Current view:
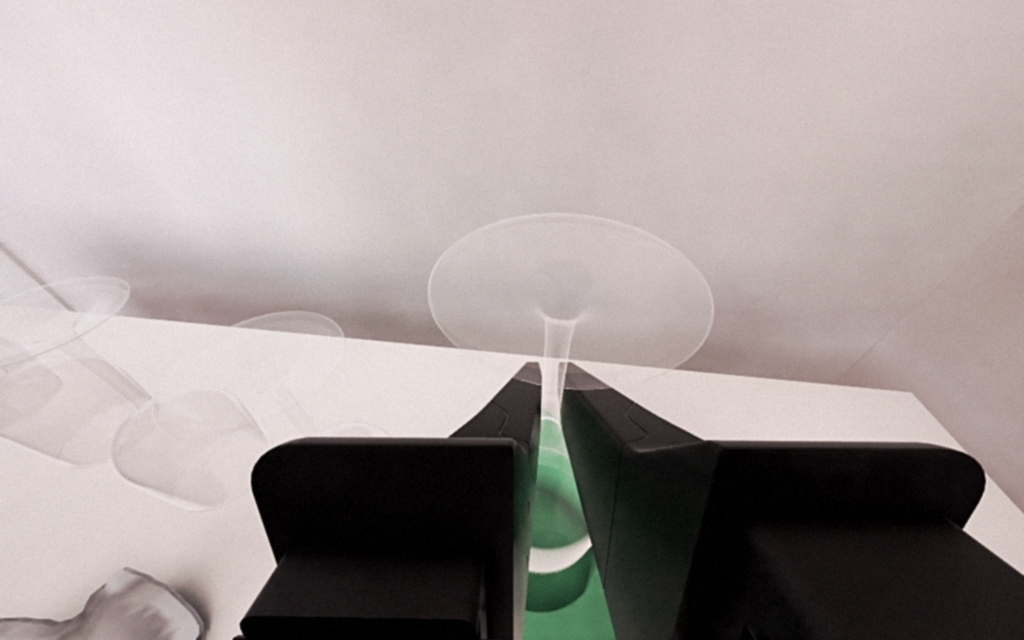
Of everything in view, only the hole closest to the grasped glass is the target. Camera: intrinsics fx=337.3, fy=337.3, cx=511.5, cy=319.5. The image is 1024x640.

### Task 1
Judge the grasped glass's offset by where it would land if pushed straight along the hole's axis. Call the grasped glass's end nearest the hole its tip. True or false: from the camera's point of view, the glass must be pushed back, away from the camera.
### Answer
False

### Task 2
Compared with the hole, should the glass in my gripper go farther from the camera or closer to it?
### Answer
It should go closer to the camera.

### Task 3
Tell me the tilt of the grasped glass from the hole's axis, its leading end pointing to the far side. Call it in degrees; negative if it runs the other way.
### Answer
+1

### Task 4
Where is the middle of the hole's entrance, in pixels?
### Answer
[536, 527]

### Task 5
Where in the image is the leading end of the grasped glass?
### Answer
[538, 503]

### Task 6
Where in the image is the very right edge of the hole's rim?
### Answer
[602, 542]

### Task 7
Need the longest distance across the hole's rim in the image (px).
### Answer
149

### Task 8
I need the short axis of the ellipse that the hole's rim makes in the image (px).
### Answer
128

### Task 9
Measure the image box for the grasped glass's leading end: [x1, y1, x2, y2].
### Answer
[481, 448, 596, 574]

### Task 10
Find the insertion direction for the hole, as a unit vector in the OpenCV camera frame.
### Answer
[0.01, 0.74, 0.67]

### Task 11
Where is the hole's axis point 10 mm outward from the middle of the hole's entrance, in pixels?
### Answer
[537, 520]

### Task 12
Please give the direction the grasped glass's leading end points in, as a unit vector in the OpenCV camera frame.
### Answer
[0.01, 0.73, 0.68]

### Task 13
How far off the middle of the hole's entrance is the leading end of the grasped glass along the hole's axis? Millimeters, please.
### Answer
2 mm

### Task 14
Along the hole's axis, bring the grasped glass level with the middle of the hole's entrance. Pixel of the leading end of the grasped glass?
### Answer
[538, 505]

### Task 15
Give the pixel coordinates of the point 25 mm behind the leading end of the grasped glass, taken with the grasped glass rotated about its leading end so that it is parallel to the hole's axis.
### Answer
[541, 481]

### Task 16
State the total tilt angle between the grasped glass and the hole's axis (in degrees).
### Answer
1
